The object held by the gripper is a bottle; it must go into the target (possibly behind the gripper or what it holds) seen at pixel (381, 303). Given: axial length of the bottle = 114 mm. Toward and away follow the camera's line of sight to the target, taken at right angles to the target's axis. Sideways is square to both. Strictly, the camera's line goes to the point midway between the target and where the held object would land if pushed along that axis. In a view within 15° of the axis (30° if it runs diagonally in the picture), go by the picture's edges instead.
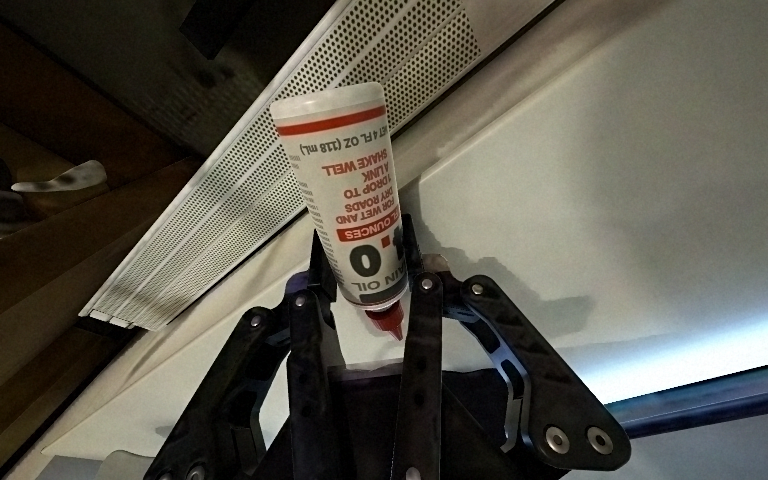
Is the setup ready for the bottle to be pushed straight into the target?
Not yet. Tilt the bottle's rear end 8.8° left, pivoting on its leading end. Then slide it straight in.
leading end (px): [379, 300]
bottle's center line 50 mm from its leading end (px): [363, 236]
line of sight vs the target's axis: 41.2°
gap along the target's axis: 3 mm
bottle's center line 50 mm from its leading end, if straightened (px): [349, 241]
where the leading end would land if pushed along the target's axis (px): [381, 303]
